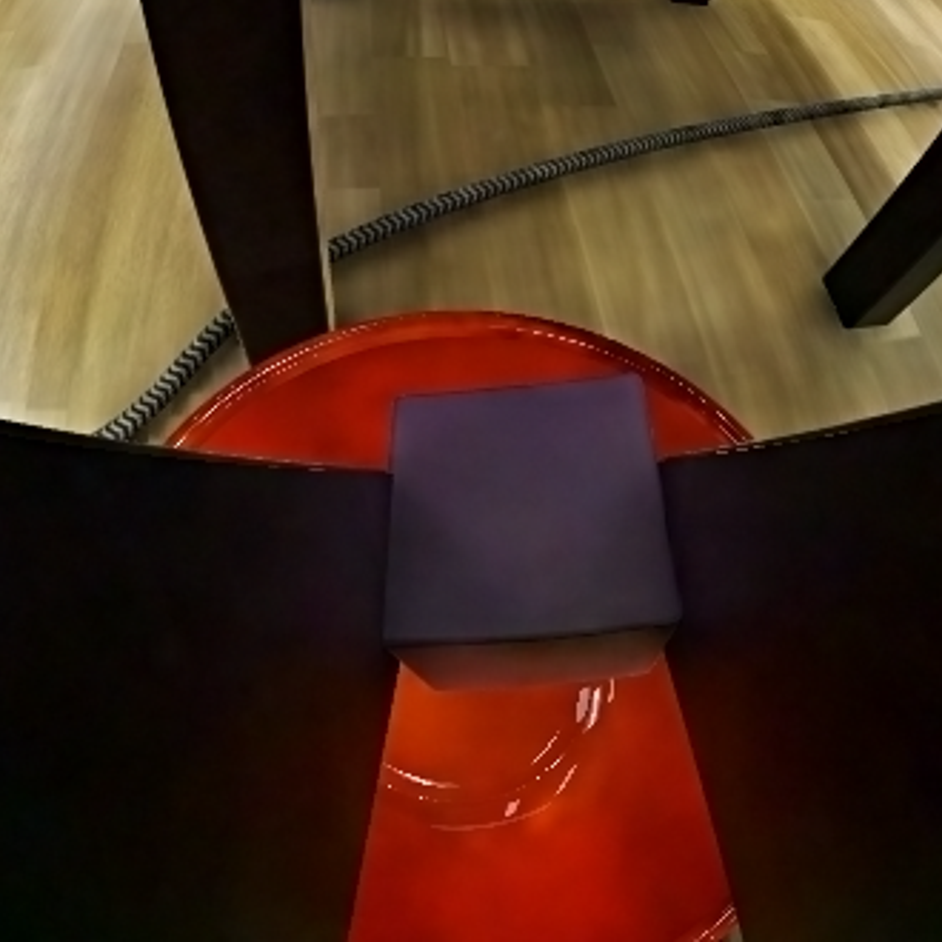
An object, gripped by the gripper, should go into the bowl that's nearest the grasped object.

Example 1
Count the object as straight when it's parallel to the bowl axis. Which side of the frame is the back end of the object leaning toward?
Left
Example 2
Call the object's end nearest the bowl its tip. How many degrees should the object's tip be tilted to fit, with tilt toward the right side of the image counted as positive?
-13°
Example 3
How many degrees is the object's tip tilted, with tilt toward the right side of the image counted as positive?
13°
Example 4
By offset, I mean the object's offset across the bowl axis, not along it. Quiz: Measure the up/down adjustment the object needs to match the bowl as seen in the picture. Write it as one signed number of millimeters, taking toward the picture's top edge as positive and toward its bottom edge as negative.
-10.3 mm
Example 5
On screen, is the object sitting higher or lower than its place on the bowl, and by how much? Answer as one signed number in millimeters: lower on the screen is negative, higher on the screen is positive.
+10.3 mm
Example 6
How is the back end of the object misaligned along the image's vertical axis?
Tilted up
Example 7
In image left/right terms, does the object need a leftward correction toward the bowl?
Yes
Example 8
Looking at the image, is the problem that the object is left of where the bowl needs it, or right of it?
It's right of it.
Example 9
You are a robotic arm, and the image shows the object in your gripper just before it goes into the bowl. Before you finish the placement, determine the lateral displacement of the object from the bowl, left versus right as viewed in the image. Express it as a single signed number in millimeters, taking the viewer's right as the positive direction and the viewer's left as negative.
+4.8 mm
